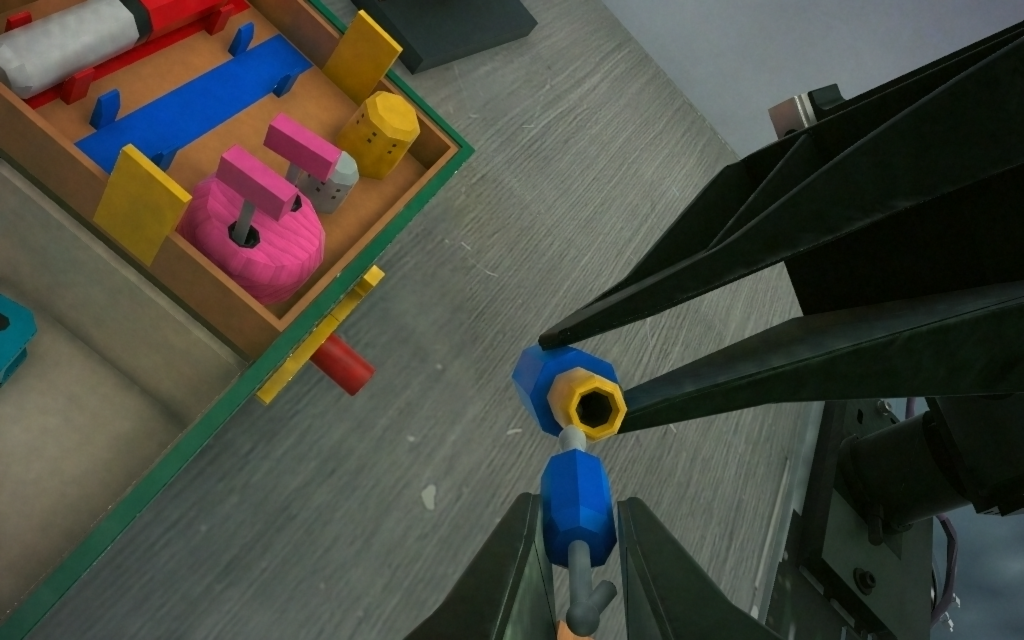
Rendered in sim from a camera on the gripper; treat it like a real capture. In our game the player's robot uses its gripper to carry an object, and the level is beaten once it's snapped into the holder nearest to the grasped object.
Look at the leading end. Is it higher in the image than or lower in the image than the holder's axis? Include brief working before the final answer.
Leading end at [571, 428], holder at [595, 410]
Gap along the axis ≈ 1.3 mm
Pushed straight in, it lands at [570, 427]
Its miss has a component of 16.6 px down in the image
Scale that way ≈ 5.91 px/mm
Offset = 16.6 / 5.91 = 2.8 mm
So: Lower

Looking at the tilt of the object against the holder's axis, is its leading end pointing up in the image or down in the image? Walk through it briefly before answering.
Leading end at [571, 428]
30 mm back along its center line: [577, 526]
If it were straight, that would be at [605, 474]
The difference has a component of 54.1 px down in the image
At about 7.72 px/mm, that's 54.1 / 7.72 = 7.0 mm
Its back end leans asin(7.0 / 30) = 13° that way, so its leading end points up in the image
So: Up

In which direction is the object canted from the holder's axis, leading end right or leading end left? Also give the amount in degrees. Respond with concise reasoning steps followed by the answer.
Leading end at [571, 428]
30 mm back along its center line: [577, 526]
If it were straight, that would be at [605, 474]
The difference has a component of 26.6 px left
At about 7.76 px/mm, that's 26.6 / 7.76 = 3.4 mm
Its back end leans asin(3.4 / 30) = 7° that way, so its leading end points right
So: Right, 7°
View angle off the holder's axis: 14°
